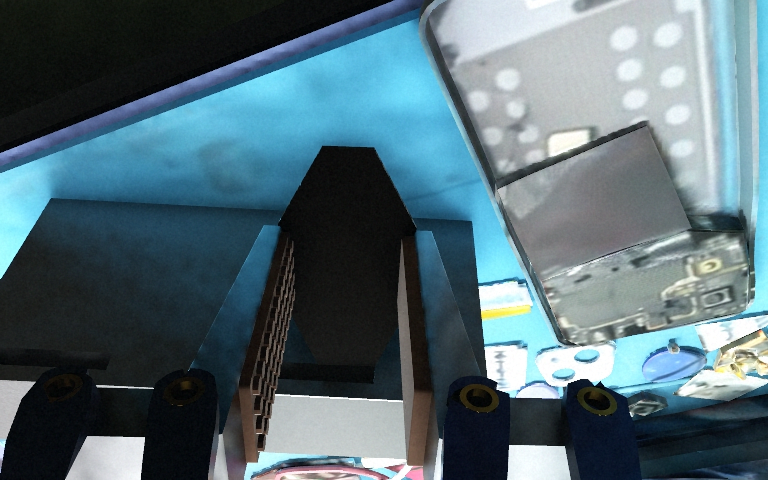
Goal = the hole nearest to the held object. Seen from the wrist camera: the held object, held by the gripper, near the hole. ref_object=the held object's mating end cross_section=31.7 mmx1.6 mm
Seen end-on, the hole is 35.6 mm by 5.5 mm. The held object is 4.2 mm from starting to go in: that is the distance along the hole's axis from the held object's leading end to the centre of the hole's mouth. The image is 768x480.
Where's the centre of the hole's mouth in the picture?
(312, 371)
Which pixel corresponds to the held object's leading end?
(346, 363)
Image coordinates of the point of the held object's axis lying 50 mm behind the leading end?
(347, 202)
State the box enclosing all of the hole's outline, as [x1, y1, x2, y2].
[248, 360, 374, 383]
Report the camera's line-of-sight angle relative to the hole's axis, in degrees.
31°
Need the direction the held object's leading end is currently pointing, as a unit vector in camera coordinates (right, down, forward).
[-0.04, 0.88, 0.48]
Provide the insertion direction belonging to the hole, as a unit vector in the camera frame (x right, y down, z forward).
[-0.04, 0.68, 0.73]
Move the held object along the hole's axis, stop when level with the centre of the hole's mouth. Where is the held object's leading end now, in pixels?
(346, 371)
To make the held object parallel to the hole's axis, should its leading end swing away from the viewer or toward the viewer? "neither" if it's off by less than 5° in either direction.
Away
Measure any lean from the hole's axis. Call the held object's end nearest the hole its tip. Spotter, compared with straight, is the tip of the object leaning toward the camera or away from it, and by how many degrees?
Toward the camera, 18°
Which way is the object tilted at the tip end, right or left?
Left
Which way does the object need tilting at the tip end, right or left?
Right
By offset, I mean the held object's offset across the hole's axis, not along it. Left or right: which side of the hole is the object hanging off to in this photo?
right
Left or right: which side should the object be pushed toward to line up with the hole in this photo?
left
